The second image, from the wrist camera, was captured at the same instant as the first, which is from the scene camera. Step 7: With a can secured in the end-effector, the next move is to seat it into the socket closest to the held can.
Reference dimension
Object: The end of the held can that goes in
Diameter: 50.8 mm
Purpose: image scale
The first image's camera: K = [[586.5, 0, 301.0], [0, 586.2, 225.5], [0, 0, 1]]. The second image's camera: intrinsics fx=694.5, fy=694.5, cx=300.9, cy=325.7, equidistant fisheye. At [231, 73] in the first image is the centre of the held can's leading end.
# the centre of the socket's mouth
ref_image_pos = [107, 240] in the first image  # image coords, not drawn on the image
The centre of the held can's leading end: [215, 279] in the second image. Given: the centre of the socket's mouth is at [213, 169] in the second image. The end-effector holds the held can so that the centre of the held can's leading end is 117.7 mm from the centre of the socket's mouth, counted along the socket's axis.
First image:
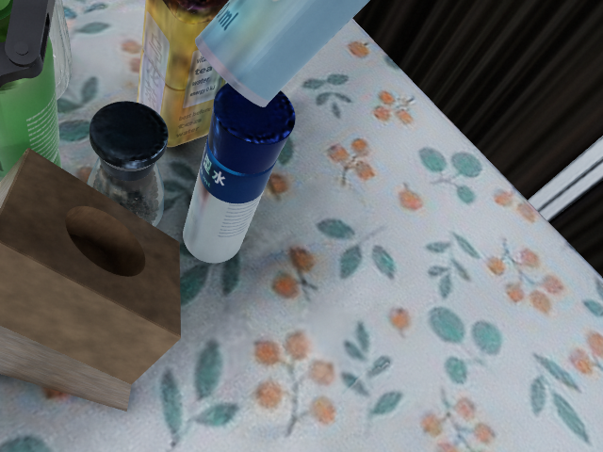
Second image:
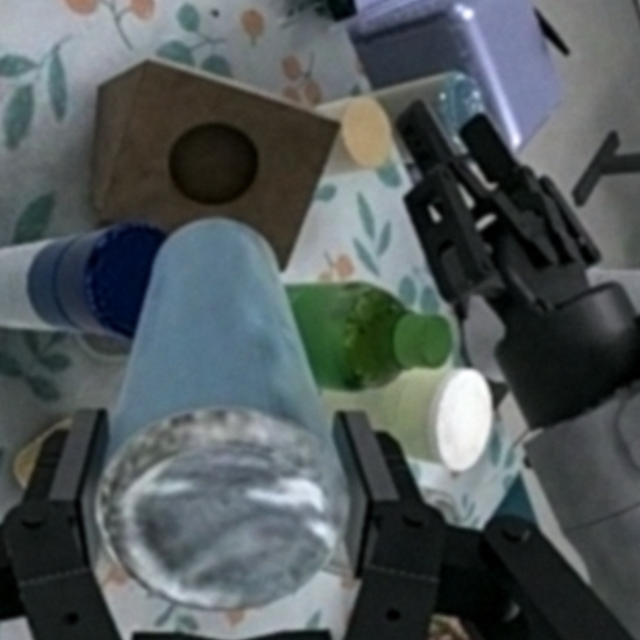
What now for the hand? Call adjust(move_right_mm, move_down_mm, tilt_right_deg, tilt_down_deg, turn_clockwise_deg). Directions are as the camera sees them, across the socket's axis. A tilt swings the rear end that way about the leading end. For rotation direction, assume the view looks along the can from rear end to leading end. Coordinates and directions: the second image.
adjust(0.9, -20.5, 0, 0, 0)
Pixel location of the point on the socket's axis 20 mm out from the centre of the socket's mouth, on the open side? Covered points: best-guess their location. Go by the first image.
[128, 217]
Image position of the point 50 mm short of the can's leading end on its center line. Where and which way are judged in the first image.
[296, 2]
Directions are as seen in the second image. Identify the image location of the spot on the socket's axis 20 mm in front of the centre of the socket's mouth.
[213, 177]
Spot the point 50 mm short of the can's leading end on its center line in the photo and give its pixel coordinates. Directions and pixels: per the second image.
[217, 332]
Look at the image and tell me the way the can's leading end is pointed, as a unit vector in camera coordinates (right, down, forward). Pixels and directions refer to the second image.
[-0.12, -0.41, 0.90]
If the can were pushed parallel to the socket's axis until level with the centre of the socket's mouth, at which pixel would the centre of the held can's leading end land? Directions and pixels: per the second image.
[213, 205]
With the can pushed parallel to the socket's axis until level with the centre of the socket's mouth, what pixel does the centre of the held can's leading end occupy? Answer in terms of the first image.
[101, 216]
